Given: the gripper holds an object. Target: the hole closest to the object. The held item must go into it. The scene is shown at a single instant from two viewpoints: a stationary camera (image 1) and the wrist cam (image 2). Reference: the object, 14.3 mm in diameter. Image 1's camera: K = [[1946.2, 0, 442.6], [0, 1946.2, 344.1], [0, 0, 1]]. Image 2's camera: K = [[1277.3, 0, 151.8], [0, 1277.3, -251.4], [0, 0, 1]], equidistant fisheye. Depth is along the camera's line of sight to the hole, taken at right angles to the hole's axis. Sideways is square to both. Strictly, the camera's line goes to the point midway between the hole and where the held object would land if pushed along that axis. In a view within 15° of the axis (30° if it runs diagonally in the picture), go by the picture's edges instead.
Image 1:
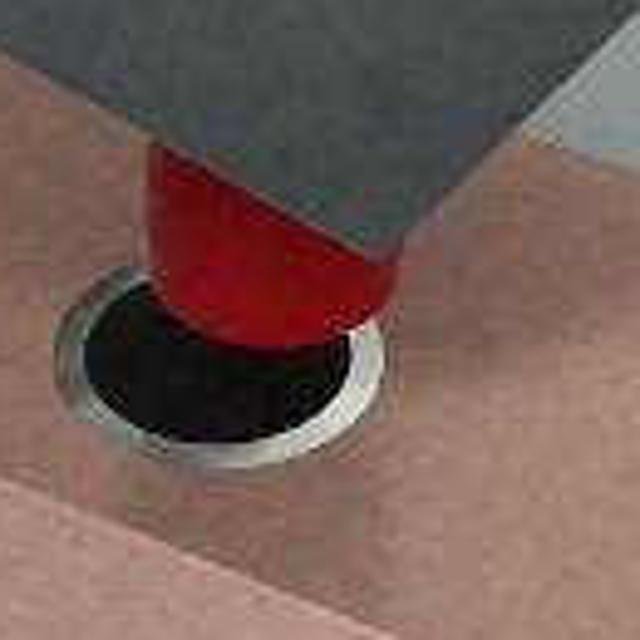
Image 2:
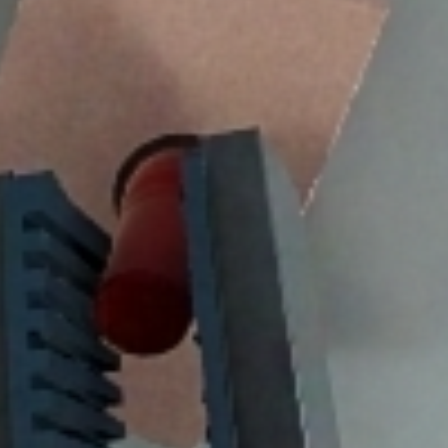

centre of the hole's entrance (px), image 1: (219, 351)
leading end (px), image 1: (276, 262)
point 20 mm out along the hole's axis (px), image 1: (216, 63)
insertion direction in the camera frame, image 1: [-0.07, 0.74, 0.66]
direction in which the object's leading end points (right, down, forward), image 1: [-0.05, 0.73, 0.68]
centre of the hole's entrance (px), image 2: (185, 202)
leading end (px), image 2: (184, 200)
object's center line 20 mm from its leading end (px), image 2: (159, 267)
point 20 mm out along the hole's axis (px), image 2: (158, 262)
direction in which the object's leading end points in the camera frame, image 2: [0.16, -0.03, 0.99]
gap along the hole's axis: 8.0 mm
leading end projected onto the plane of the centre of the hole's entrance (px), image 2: (193, 178)
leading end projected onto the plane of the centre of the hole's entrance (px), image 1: (274, 369)

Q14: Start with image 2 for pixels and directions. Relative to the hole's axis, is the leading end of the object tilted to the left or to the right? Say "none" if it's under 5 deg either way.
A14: none

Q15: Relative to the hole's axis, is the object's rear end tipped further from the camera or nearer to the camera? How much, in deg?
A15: 0 deg

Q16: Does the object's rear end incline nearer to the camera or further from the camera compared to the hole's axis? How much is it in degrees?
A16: 0 deg

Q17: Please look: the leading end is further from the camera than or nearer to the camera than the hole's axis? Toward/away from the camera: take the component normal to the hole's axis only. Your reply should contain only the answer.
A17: nearer

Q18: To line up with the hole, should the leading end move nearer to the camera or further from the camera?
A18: further
